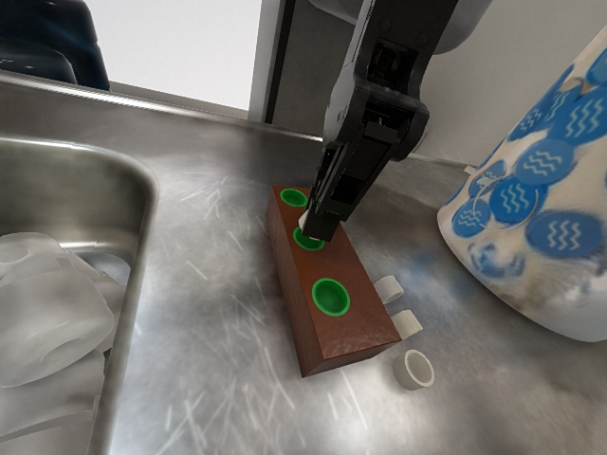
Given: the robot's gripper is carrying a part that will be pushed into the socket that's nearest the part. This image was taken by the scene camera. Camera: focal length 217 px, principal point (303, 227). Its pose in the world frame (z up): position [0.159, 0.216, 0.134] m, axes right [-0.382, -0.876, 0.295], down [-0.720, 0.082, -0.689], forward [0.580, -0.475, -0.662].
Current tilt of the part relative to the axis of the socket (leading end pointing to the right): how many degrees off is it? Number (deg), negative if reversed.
-17
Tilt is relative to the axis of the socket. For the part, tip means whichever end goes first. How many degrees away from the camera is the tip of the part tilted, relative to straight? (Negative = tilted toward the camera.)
-14°
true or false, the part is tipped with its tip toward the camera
true
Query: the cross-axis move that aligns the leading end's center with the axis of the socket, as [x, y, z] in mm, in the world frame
[0.5, -3.2, 0.0]
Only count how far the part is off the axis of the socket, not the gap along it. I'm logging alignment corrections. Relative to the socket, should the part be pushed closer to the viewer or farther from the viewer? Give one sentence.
It should be pushed farther from the viewer.
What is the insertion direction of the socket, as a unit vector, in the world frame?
[0.00, 0.00, -1.00]
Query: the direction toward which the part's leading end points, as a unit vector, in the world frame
[0.03, 0.38, -0.93]
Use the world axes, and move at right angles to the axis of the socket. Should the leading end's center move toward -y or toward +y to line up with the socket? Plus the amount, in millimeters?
3.2 mm -y
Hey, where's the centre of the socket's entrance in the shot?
(309, 237)
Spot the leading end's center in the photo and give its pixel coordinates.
(309, 229)
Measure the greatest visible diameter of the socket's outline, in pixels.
28
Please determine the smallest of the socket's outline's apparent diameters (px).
19
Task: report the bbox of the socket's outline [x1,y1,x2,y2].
[295, 227, 322, 248]
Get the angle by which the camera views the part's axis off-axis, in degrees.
64
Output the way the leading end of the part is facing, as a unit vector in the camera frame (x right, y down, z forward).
[-0.61, 0.65, 0.45]
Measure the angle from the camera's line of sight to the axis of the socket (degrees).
47
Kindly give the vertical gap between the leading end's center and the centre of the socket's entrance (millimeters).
8.8
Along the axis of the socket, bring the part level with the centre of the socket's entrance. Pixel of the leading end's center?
(305, 238)
